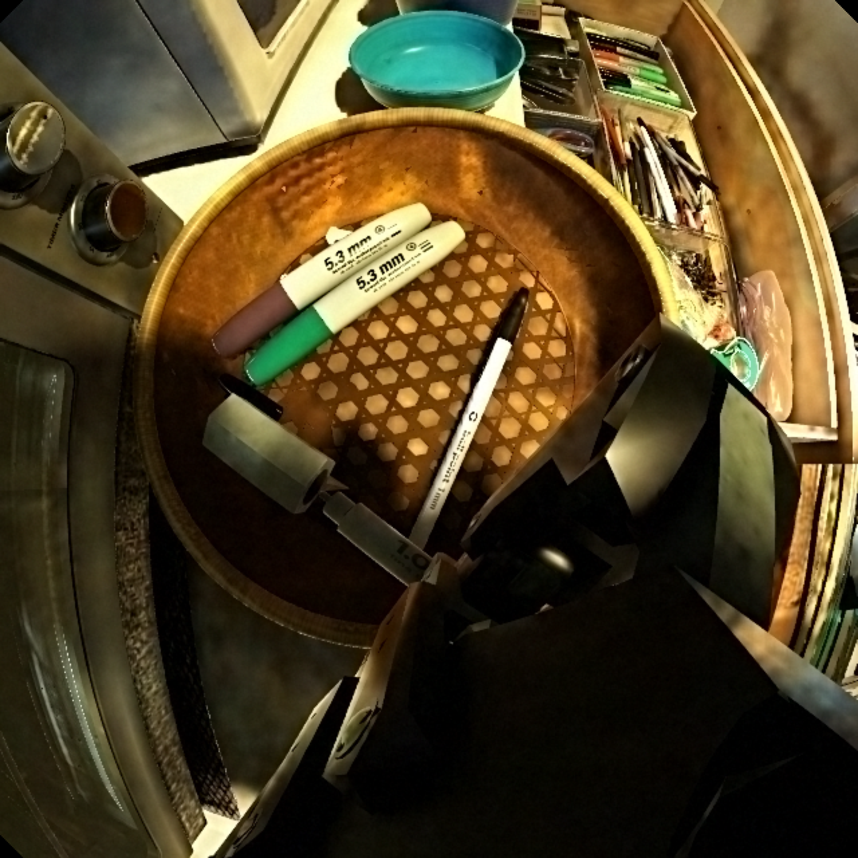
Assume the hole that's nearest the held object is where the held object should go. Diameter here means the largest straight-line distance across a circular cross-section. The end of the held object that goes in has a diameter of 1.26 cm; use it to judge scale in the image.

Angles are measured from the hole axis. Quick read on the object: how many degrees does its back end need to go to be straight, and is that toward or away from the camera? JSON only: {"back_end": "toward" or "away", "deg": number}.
{"back_end": "away", "deg": 8}

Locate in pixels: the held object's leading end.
(320, 492)

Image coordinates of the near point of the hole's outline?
(311, 484)

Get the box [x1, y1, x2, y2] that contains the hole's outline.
[302, 468, 327, 505]

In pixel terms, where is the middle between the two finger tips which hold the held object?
(447, 591)

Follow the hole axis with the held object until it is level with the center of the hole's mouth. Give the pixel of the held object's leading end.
(315, 489)

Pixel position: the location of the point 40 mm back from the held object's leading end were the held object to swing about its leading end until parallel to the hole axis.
(420, 556)
